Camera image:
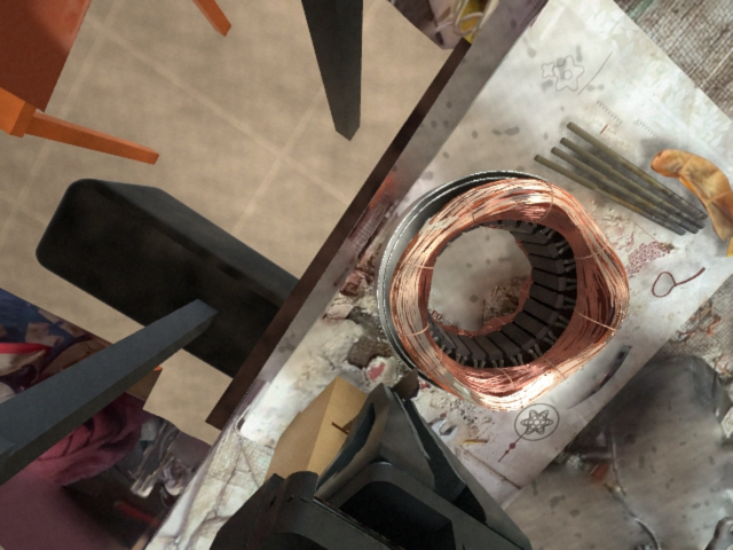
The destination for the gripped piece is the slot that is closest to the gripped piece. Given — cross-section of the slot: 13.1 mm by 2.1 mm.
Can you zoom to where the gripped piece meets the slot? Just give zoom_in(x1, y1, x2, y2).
zoom_in(280, 390, 400, 510)
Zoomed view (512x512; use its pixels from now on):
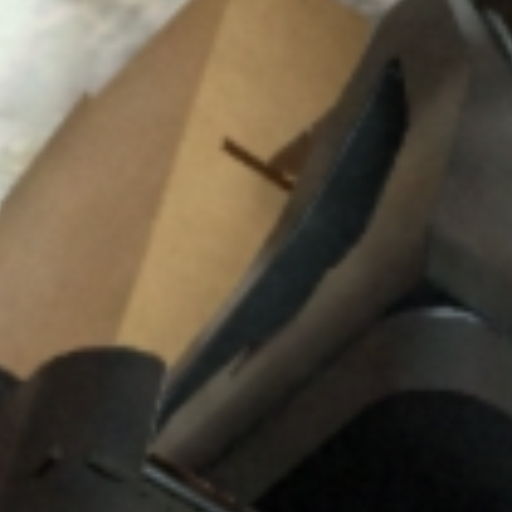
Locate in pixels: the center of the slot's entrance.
(260, 167)
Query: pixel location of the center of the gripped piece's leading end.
(303, 178)
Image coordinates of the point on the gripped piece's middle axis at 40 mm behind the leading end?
(482, 24)
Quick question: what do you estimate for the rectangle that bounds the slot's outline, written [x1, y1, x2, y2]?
[220, 136, 298, 197]
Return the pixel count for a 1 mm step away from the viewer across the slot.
5.4
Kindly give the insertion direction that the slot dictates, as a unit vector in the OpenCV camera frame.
[-0.59, 0.69, 0.41]
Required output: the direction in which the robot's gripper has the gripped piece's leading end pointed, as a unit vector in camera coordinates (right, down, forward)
[-0.58, 0.69, 0.42]
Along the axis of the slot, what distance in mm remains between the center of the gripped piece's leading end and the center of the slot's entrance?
6 mm
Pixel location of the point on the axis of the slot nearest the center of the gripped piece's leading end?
(283, 146)
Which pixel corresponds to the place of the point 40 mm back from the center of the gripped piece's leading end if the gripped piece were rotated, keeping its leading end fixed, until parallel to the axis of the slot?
(484, 22)
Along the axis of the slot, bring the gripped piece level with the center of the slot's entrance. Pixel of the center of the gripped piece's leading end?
(280, 198)
